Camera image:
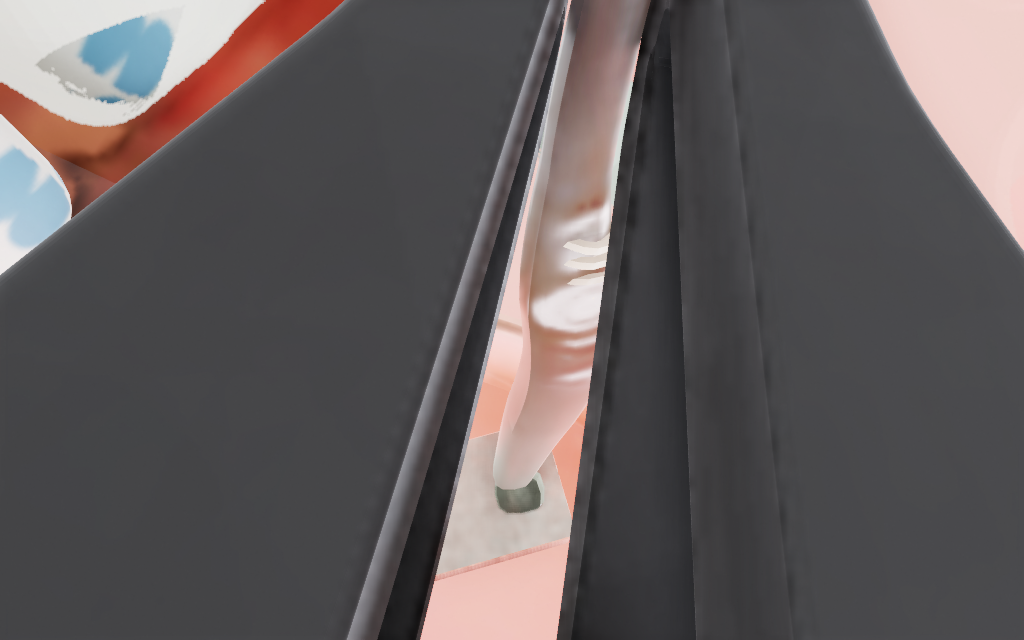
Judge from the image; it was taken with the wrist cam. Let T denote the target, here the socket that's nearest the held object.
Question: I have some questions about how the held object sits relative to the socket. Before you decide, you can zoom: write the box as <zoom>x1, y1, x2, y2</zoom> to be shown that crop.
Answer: <zoom>420, 400, 550, 530</zoom>
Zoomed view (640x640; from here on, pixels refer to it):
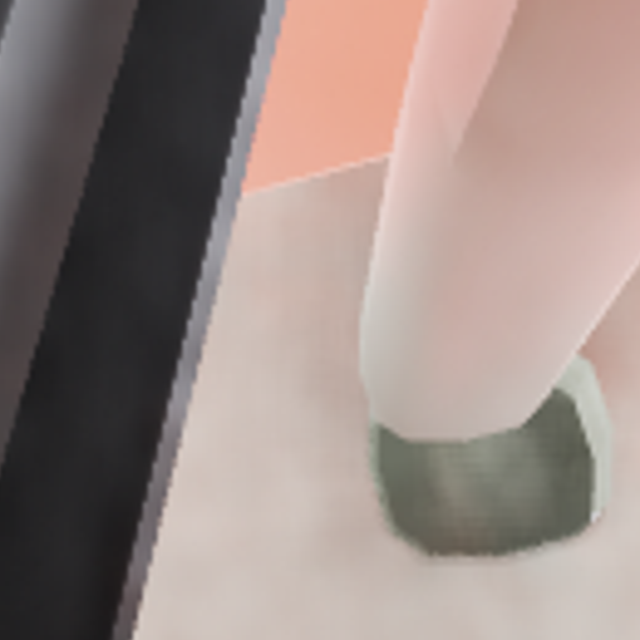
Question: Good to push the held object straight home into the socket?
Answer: No. Swing the held object's rear end 3.9° toward the bottom of the picture, pivoting on its lower end. Shift the held object 1.8 mm right and 3.1 mm toward the bottom of the picture. Then guide it straight in.
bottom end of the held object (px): [453, 358]
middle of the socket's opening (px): [490, 446]
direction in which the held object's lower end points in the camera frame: [-0.07, 0.36, 0.93]
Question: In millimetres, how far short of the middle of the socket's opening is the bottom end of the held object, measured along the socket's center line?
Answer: Can't tell exactly from nearly end-on: about 0 to 14 mm. A look from the side would settle it.
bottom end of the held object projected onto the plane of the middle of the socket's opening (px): [449, 374]
